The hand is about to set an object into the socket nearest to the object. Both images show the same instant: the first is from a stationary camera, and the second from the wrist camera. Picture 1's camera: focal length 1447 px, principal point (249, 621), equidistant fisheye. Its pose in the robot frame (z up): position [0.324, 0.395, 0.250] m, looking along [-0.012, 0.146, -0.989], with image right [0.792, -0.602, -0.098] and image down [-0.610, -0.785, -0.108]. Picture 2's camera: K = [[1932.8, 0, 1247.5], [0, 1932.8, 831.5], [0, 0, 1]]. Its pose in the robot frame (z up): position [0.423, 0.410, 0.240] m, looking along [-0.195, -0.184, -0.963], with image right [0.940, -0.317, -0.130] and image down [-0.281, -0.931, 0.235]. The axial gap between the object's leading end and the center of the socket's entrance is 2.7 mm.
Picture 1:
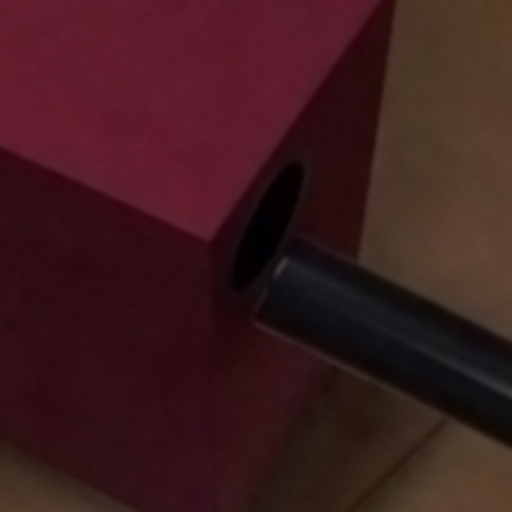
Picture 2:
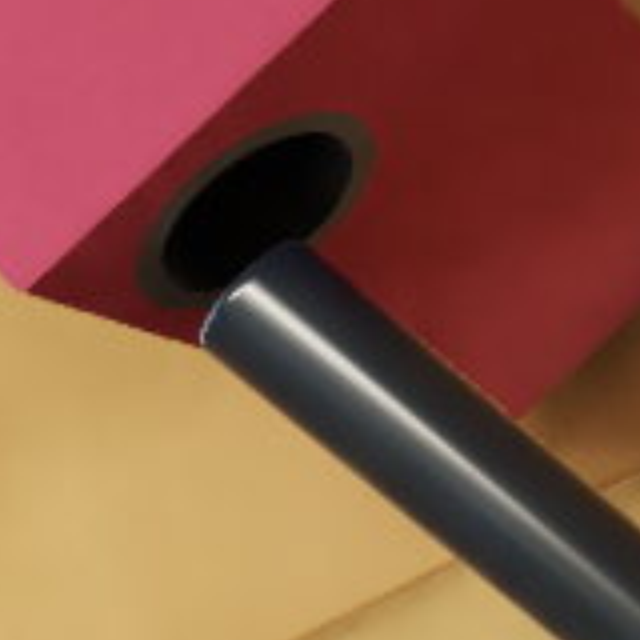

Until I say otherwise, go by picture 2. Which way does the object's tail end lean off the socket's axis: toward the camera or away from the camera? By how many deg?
away, 8.6°
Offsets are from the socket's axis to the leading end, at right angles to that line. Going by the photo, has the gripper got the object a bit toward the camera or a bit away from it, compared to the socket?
A bit away from the camera, 2.2 mm.
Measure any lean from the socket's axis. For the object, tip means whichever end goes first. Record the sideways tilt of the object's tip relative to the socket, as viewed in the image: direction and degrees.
Left, 7.3°
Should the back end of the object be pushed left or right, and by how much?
Left, 7.3°
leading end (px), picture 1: (271, 276)
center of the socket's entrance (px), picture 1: (268, 226)
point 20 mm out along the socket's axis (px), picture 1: (449, 313)
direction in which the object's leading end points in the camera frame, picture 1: [-0.90, -0.43, -0.05]
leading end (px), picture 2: (251, 292)
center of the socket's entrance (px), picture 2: (260, 213)
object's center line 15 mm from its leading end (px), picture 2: (437, 448)
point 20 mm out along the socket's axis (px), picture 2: (473, 441)
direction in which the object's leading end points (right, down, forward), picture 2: [-0.72, -0.64, -0.25]
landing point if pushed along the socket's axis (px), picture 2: (222, 261)
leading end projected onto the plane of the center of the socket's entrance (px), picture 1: (247, 265)
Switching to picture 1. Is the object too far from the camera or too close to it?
Too close to the camera, by 1.0 mm.
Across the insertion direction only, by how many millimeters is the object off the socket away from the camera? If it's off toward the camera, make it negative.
-1.0 mm
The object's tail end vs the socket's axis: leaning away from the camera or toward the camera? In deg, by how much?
away, 11.2°
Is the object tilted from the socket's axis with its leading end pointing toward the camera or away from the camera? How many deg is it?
toward, 11.2°
